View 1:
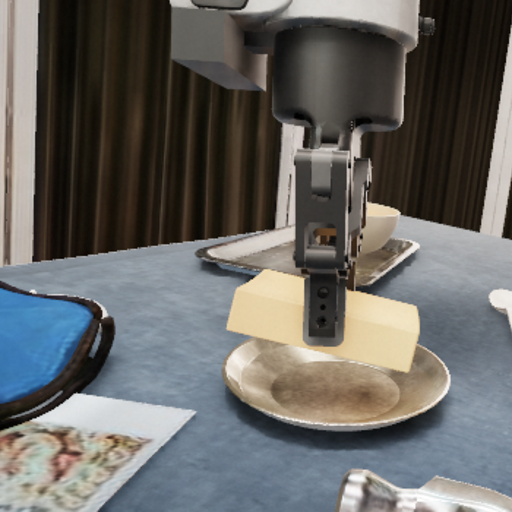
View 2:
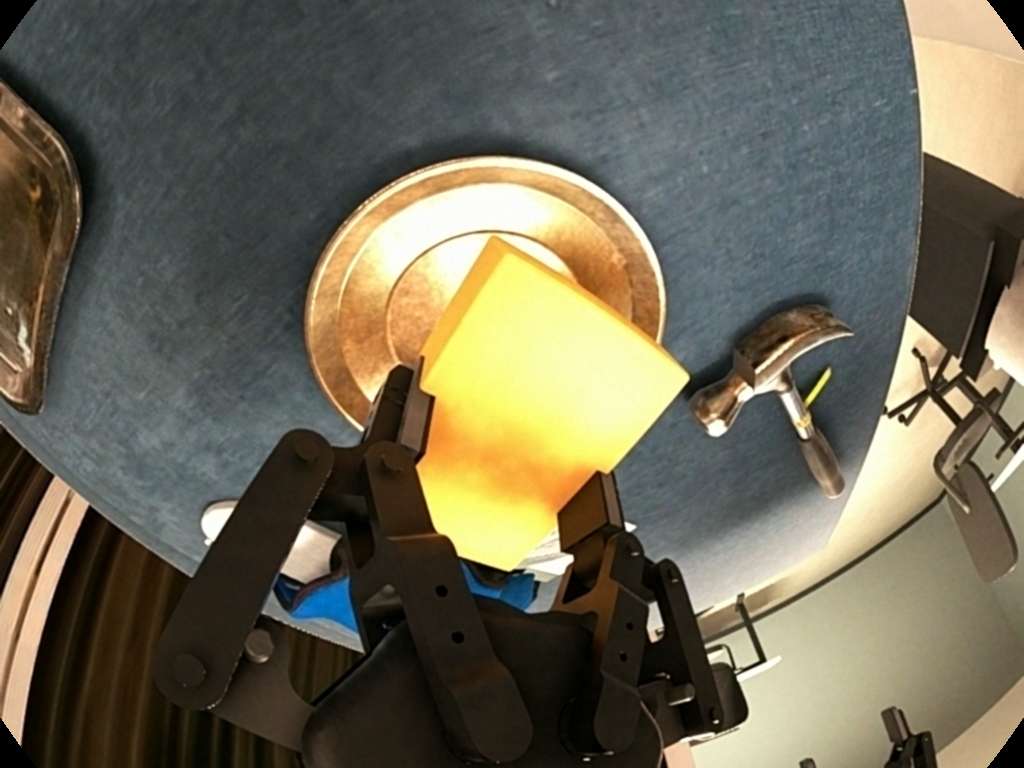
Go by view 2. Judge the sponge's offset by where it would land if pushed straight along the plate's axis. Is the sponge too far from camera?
Yes

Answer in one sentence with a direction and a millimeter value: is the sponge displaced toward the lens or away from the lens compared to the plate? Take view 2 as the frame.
It is displaced 12 mm away from the lens.

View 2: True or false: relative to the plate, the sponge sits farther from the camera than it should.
True

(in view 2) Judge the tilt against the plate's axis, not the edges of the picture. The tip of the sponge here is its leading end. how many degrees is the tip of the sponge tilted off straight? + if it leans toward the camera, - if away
-10°
